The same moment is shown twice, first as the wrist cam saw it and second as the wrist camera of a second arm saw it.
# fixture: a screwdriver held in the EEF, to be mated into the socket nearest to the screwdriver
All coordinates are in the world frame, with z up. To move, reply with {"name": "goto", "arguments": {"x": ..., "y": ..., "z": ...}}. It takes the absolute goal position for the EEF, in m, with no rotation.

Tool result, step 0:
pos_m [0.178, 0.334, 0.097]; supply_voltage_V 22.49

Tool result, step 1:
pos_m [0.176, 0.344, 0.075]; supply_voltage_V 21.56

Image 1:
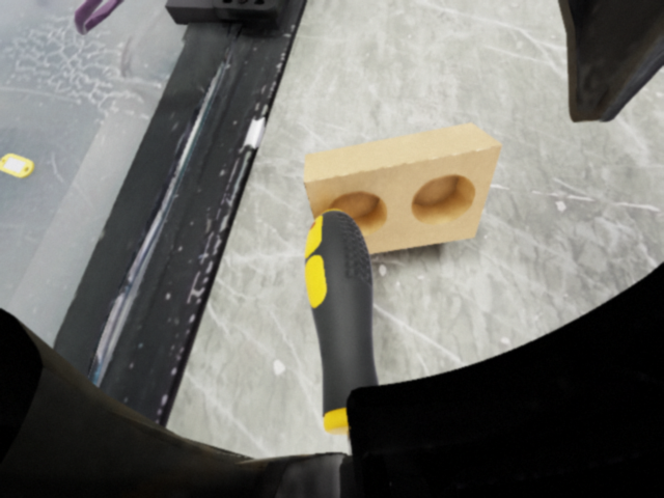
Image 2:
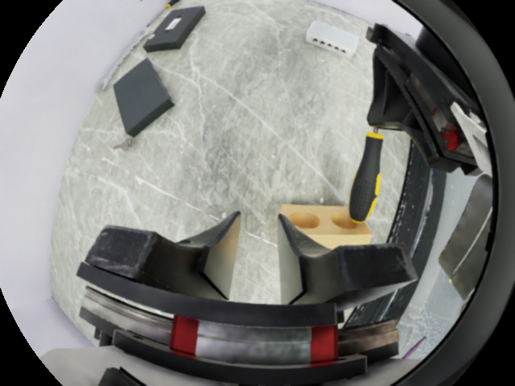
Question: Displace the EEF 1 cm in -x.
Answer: {"name": "goto", "arguments": {"x": 0.166, "y": 0.344, "z": 0.075}}
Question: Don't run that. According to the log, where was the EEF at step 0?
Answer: [0.178, 0.334, 0.097]
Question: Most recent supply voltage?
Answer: 21.56 V
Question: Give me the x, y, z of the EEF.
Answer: [0.176, 0.344, 0.075]
